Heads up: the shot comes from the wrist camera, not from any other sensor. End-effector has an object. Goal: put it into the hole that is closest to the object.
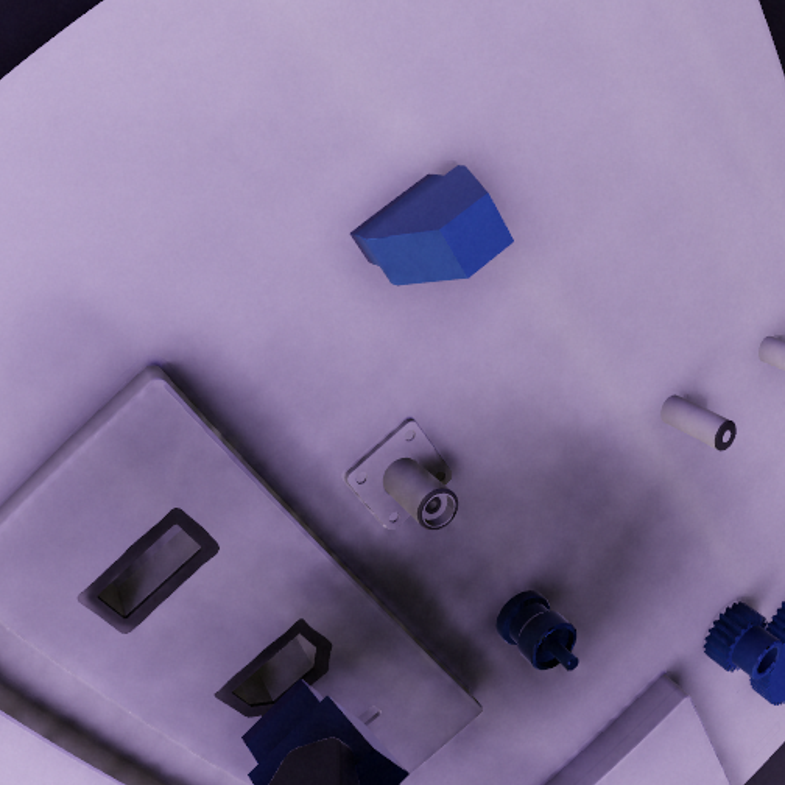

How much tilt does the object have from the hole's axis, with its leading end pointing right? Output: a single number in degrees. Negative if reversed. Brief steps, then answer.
Leading end at (283, 717)
10 mm back along its center line: (305, 747)
If it were straight, that would be at (301, 751)
The difference has a component of 6.0 px right
At about 5.39 px/mm, that's 6.0 / 5.39 = 1.1 mm
Its rear end leans asin(1.1 / 10) = 6° that way, so its leading end points left
So: -6

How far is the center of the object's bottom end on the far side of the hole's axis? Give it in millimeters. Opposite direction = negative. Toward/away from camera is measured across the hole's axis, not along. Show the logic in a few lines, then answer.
Leading end at (283, 717), hole at (280, 674)
Gap along the axis ≈ 8.5 mm
Pushed straight in, it lands at (269, 690)
Its miss has a component of 9.1 px to the far side
Scale that way ≈ 3.59 px/mm
Offset = 9.1 / 3.59 = 2.5 mm
So: 2.5
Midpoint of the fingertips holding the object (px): (335, 762)
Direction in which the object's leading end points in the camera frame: [-0.52, -0.31, 0.80]
